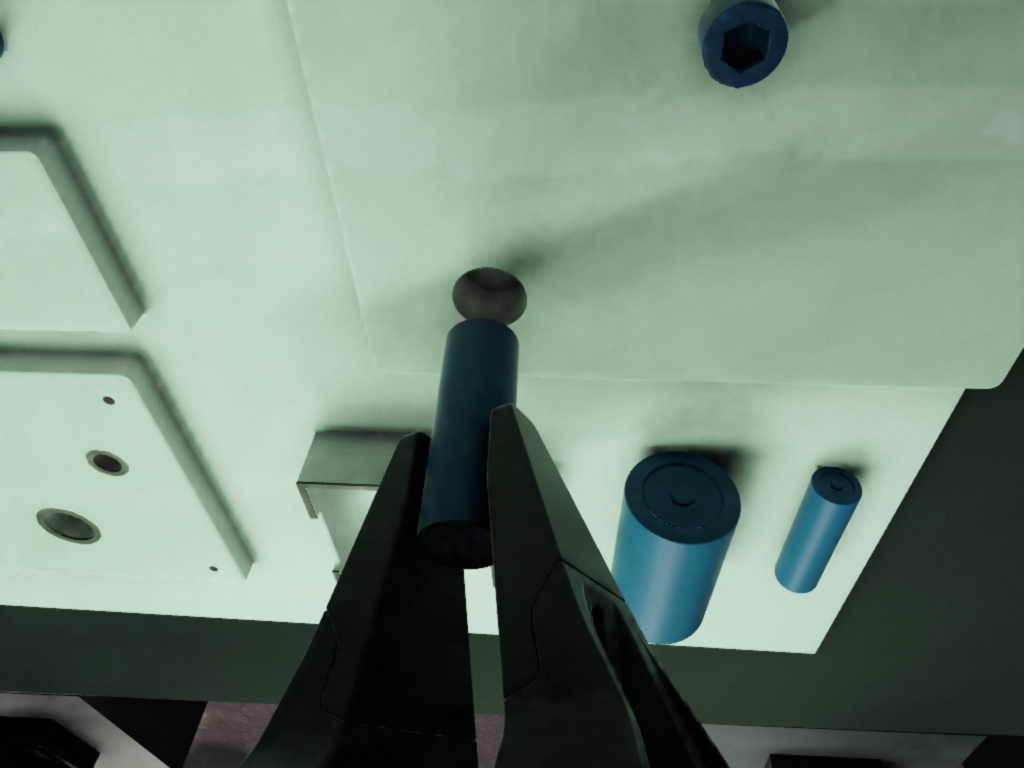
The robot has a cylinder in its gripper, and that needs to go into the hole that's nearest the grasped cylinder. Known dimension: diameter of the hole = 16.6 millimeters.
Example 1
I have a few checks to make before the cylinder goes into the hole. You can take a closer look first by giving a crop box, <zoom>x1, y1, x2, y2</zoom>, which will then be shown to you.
<zoom>260, 200, 700, 640</zoom>
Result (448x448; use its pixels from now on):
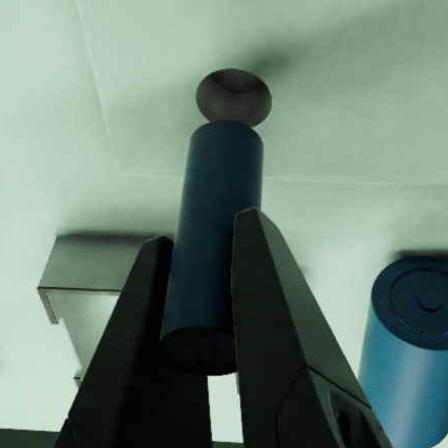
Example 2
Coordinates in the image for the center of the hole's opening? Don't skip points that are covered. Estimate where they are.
(233, 100)
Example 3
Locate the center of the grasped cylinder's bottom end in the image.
(226, 146)
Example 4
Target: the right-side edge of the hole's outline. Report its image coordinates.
(271, 107)
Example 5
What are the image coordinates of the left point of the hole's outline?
(196, 93)
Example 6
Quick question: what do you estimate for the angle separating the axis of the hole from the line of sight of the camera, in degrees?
38 degrees
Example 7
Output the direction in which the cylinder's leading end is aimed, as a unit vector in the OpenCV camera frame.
[0.04, -0.73, 0.68]
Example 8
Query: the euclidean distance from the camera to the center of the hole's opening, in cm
16.1 cm
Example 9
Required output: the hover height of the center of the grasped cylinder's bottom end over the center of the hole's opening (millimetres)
13.4 mm
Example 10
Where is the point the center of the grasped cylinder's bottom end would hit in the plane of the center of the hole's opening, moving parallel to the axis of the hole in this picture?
(233, 107)
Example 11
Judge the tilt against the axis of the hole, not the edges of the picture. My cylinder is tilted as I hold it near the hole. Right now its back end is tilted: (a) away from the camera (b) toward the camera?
a
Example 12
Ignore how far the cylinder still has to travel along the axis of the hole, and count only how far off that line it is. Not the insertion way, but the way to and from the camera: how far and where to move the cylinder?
1.8 mm closer to the camera
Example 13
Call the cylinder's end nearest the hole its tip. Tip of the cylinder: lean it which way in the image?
Right
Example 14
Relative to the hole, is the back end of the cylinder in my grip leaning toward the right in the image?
Yes
